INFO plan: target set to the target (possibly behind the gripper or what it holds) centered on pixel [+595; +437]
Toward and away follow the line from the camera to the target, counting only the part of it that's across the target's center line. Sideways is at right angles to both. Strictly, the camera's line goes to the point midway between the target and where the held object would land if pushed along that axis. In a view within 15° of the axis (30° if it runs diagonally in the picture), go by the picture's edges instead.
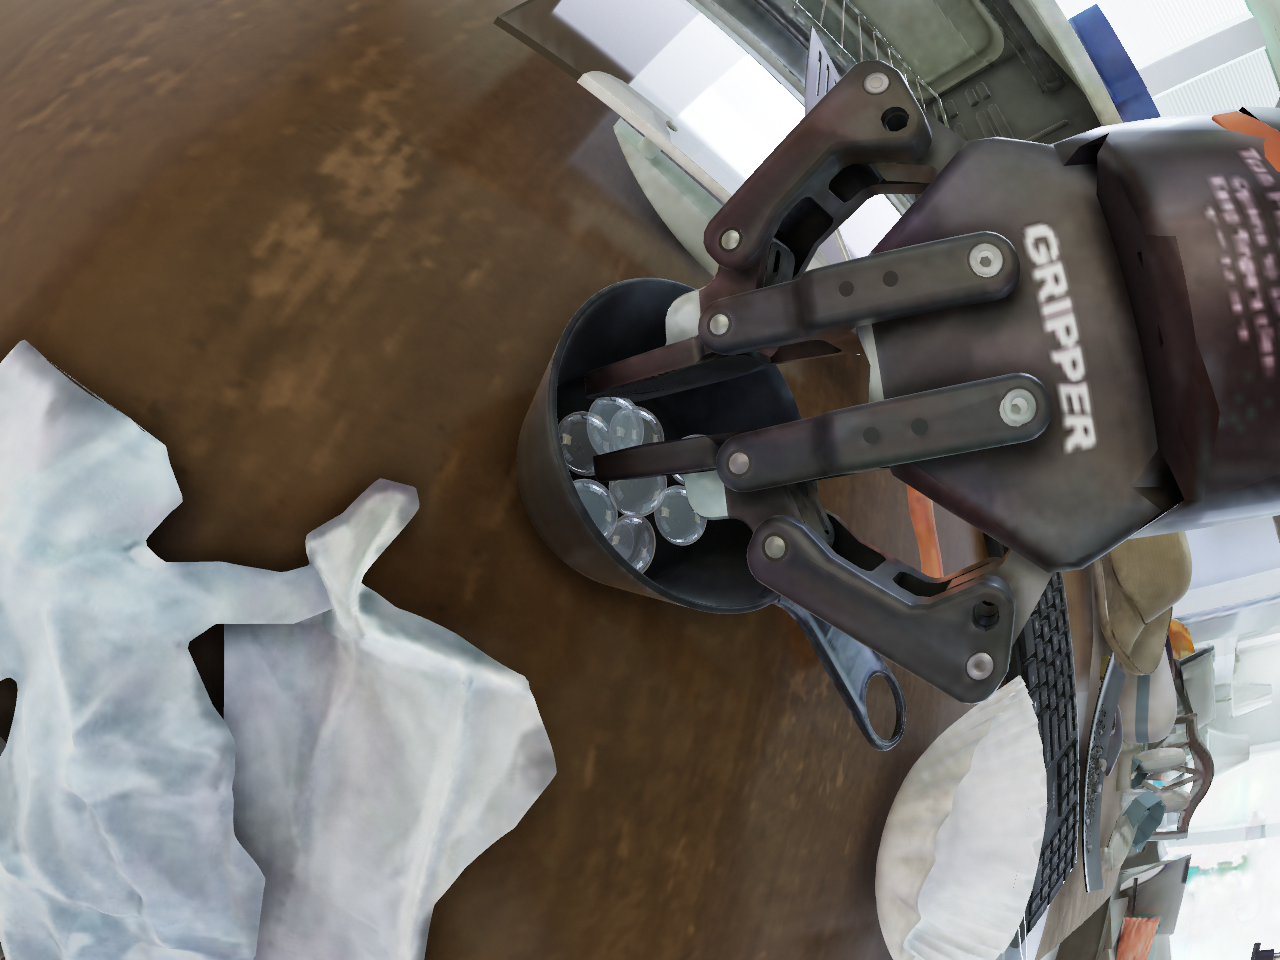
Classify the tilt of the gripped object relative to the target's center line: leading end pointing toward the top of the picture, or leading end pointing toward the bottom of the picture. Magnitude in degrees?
12.2° up
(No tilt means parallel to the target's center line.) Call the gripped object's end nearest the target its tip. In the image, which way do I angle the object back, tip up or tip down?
Tip down
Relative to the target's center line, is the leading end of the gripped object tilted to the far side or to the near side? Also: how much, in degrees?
7.6° to the near side
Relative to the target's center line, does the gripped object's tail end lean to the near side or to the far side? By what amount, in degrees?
7.6° to the far side
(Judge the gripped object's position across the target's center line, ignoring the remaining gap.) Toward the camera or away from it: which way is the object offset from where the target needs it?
Away
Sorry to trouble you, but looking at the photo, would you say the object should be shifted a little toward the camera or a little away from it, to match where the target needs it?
toward
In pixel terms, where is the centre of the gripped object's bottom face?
(606, 429)
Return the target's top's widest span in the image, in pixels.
40
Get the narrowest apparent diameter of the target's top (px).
32
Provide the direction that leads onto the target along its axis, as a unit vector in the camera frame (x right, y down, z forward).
[-0.58, 0.24, 0.78]
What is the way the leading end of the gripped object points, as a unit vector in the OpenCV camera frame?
[-0.75, 0.11, 0.65]
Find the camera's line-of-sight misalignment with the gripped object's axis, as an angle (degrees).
46.8
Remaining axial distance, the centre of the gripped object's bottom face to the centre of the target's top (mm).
5 mm
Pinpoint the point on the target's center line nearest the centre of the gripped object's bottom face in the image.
(605, 431)
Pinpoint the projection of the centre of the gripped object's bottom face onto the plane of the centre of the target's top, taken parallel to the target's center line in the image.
(596, 435)
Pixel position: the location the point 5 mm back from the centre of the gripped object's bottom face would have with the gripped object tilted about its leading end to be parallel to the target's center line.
(616, 424)
